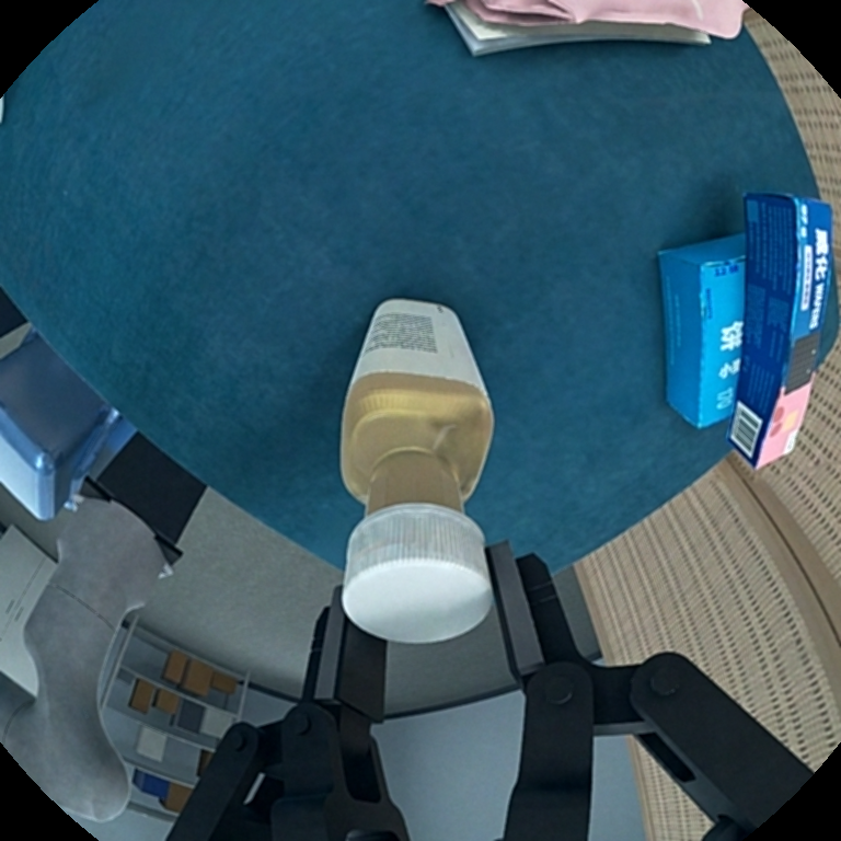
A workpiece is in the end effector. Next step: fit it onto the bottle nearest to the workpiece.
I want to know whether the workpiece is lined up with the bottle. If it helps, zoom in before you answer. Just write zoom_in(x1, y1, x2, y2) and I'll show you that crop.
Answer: zoom_in(290, 430, 530, 670)
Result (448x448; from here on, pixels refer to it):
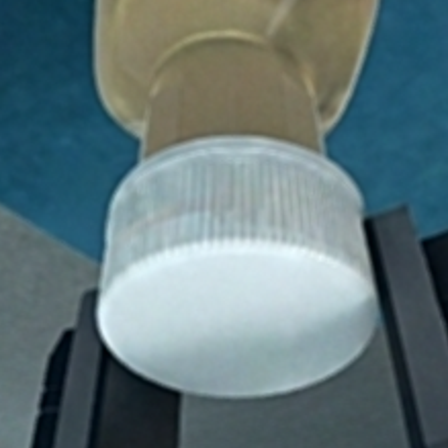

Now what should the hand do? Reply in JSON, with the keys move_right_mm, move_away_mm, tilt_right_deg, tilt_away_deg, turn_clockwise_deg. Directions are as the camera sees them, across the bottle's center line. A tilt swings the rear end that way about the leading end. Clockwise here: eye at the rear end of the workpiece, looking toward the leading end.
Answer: {"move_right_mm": -0.5, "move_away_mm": 6.0, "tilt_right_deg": 0, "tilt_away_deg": 7, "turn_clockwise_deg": 0}
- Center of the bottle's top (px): (233, 196)
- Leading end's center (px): (236, 232)
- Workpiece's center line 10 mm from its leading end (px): (237, 285)
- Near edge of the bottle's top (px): (231, 128)
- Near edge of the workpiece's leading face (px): (235, 133)
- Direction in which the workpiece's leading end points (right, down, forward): [-0.02, -0.44, 0.90]
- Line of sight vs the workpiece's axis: 47°
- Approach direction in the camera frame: [-0.02, -0.54, 0.84]
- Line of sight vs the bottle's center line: 51°
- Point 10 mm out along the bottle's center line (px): (234, 245)
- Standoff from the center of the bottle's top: 12 mm
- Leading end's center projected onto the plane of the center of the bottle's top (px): (235, 172)
